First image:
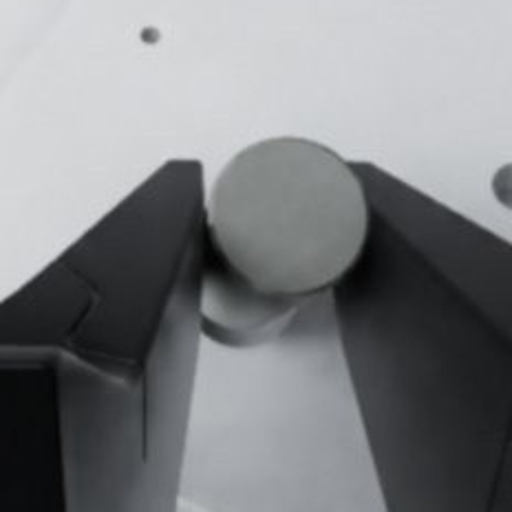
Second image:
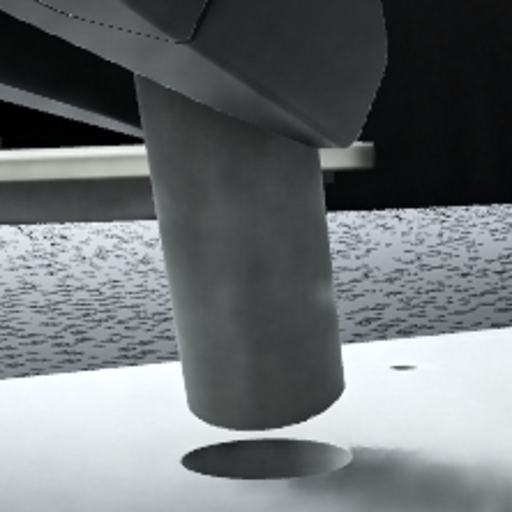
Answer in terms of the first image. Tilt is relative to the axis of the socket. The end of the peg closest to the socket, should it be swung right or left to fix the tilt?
It should be swung right.
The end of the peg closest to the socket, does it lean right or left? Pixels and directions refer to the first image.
It leans left.
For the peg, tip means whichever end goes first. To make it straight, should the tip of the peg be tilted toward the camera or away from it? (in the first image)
The tip should be tilted 15° toward the camera.
